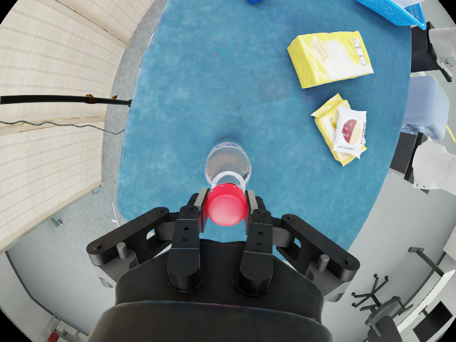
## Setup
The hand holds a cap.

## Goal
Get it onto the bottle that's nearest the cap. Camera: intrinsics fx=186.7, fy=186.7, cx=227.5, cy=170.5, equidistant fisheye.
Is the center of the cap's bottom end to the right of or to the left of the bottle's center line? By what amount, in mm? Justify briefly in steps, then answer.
Leading end at (226, 200), bottle at (228, 194)
Gap along the axis ≈ 16.4 mm
Pushed straight on, it lands at (226, 192)
Its miss has a component of 2.0 px left
Scale that way ≈ 1.11 px/mm
Offset = 2.0 / 1.11 = 1.8 mm
Final answer: left, 1.8 mm
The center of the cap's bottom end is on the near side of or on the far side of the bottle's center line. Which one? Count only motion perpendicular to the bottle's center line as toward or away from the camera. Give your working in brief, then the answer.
Leading end at (226, 200), bottle at (228, 194)
Gap along the axis ≈ 16.4 mm
Pushed straight on, it lands at (226, 192)
Its miss has a component of 1.7 px to the near side
Scale that way ≈ 1.02 px/mm
Offset = 1.7 / 1.02 = 1.7 mm
Final answer: near side
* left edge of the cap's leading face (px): (208, 200)
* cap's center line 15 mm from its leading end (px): (226, 210)
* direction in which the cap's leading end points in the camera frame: [0.02, -0.35, 0.94]
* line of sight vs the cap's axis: 29 deg
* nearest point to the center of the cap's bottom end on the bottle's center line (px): (229, 202)
